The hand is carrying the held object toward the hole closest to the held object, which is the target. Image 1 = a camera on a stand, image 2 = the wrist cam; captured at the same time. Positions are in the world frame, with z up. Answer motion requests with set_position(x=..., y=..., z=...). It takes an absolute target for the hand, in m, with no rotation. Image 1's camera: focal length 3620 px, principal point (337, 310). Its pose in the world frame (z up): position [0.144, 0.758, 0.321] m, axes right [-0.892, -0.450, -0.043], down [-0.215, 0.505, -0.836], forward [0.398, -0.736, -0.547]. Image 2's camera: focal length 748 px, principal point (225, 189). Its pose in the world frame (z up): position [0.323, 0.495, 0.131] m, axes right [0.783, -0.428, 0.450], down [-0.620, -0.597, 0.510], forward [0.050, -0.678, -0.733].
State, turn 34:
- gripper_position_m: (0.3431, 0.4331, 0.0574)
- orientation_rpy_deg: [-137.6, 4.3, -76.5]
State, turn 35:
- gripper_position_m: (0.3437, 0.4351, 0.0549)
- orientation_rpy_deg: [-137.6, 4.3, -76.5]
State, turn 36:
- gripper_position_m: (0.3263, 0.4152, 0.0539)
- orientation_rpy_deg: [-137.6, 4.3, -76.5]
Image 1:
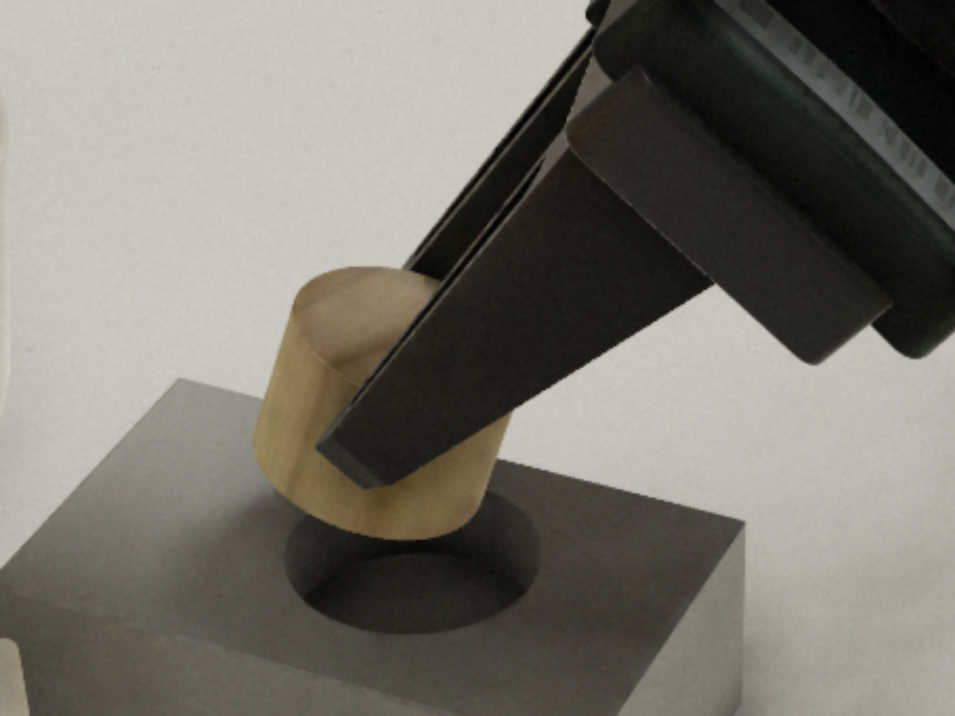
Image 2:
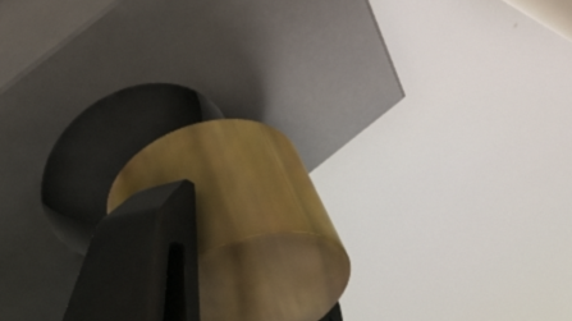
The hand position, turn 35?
(0.3437, 0.4351, 0.0549)

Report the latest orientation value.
[-137.6, 4.3, -76.5]
